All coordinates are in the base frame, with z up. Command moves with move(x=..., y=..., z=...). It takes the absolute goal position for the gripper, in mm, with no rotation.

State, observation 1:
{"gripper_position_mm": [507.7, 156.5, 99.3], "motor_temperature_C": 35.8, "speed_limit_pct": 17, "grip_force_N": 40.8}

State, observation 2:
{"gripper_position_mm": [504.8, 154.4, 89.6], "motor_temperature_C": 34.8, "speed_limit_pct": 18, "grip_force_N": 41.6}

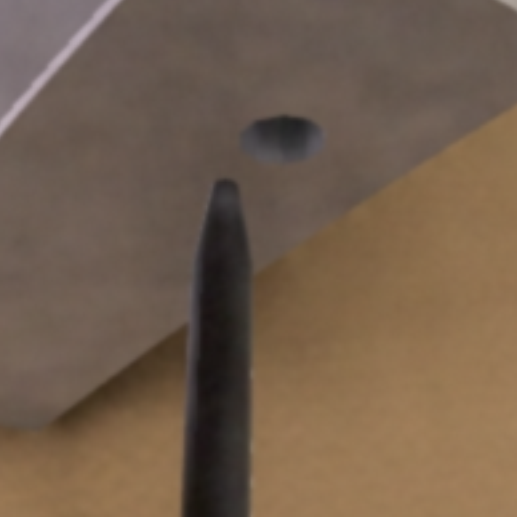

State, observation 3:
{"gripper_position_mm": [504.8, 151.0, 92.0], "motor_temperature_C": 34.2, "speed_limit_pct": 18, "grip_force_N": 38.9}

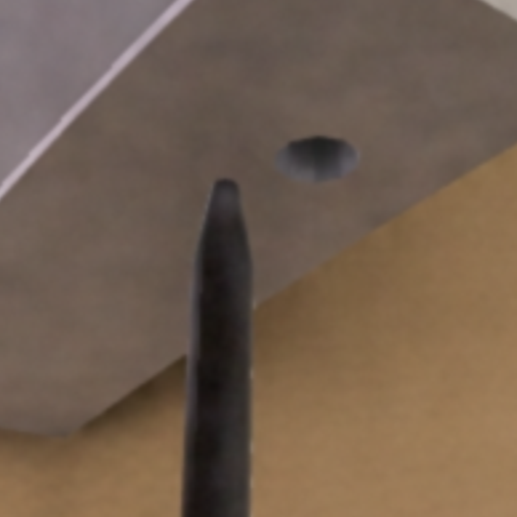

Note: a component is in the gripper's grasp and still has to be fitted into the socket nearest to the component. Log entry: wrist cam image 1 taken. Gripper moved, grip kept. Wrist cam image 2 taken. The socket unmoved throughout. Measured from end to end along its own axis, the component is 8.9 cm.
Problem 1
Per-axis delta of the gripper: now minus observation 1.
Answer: [-2.9, -5.5, -7.3]
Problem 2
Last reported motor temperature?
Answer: 34.2 C
